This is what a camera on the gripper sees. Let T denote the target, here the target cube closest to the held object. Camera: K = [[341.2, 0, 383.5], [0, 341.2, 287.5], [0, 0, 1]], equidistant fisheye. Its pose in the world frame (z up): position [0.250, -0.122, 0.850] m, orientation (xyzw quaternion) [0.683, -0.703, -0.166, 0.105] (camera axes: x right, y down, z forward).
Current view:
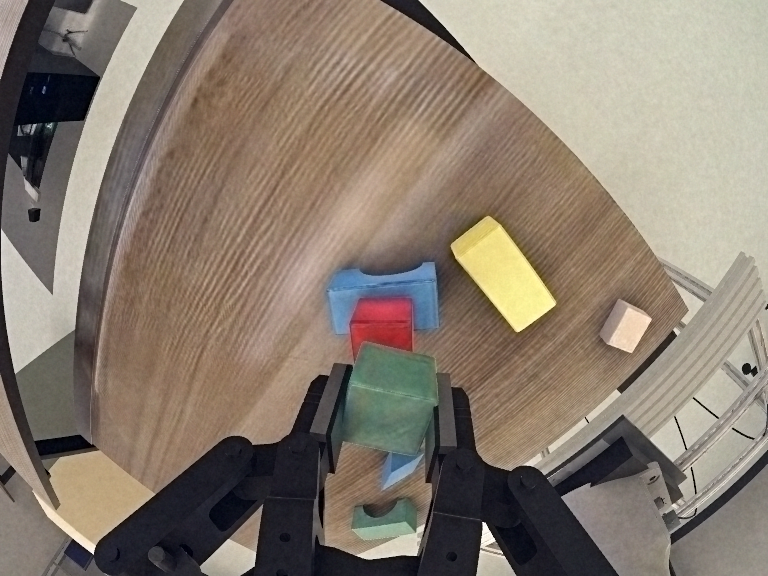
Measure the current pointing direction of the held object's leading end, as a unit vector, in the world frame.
[-0.03, -0.01, -1.00]
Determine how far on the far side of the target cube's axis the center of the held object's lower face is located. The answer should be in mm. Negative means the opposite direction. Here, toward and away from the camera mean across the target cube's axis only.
-2.2
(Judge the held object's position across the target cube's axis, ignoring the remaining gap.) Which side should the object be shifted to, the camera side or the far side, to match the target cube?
The far side, 2.2 mm.
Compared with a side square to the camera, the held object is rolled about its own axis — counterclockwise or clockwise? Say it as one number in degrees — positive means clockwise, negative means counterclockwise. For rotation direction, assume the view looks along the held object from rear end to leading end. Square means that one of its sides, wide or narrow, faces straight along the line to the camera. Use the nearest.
+7
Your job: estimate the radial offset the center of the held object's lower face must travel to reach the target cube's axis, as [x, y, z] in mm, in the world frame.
[-1.3, 6.2, 0.0]
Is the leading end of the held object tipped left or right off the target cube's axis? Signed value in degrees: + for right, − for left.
+1
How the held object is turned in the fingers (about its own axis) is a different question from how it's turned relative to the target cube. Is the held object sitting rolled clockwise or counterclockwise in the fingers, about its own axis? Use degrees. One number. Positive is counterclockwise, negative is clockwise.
-9
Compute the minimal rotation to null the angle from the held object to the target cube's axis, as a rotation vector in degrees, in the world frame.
[1, -1, 0]
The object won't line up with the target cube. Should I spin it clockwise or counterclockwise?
Spin it 15° counterclockwise.
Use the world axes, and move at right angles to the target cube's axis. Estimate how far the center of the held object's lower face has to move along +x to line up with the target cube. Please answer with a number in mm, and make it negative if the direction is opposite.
-1.3
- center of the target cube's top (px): [381, 349]
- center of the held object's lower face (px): [391, 377]
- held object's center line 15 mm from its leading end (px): [388, 399]
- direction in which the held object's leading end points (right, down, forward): [0.09, -0.35, 0.93]
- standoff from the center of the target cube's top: 23.2 mm
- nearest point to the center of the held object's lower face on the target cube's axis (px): [377, 379]
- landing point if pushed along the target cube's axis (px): [394, 347]
